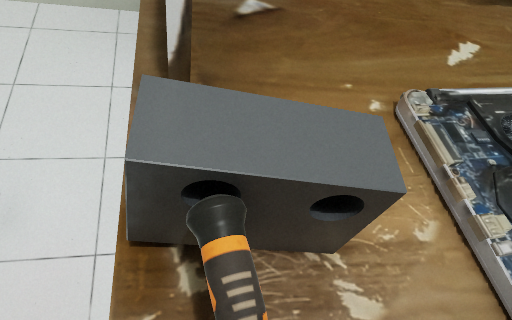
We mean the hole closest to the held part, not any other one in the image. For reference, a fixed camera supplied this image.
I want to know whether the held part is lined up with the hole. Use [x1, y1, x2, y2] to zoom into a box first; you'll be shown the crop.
[110, 60, 370, 320]
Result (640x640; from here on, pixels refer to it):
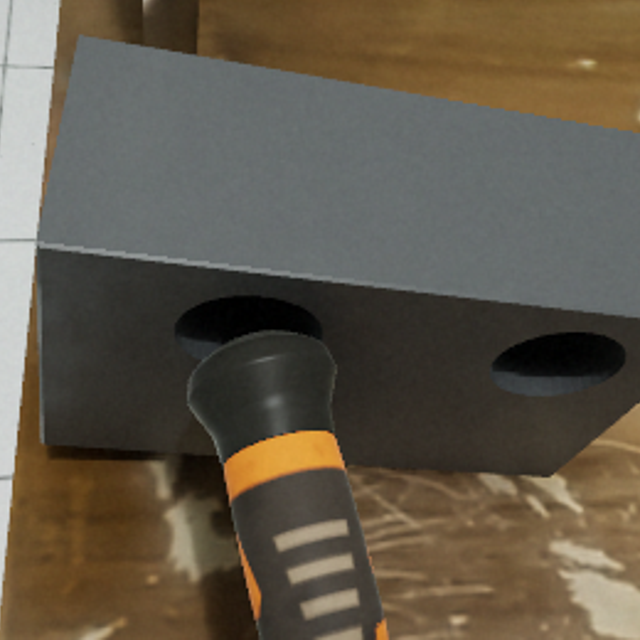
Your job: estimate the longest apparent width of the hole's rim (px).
149 px
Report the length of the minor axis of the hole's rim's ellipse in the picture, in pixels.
74 px
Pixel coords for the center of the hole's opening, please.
(249, 335)
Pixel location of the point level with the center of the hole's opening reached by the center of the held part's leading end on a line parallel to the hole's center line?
(253, 317)
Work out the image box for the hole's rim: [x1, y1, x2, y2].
[173, 296, 322, 369]
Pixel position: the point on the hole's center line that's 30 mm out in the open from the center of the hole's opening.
(242, 540)
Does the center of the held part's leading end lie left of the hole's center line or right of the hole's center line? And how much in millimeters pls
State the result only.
right, 0.5 mm
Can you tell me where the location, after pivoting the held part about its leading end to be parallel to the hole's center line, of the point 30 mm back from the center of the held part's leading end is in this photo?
(245, 561)
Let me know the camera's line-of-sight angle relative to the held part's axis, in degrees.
67 degrees
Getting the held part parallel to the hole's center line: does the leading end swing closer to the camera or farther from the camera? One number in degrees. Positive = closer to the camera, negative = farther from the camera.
-5
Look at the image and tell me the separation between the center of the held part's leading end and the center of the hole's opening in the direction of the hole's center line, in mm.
4.1 mm
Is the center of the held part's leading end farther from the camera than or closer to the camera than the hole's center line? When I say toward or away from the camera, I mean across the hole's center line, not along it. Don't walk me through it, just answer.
closer
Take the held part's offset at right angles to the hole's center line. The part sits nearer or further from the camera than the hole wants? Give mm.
Nearer, 5.1 mm.
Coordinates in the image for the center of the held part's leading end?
(252, 342)
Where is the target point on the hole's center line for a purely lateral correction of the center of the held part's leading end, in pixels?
(248, 360)
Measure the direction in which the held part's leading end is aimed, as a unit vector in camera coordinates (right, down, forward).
[-0.28, -0.84, 0.46]
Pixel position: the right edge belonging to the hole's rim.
(323, 336)
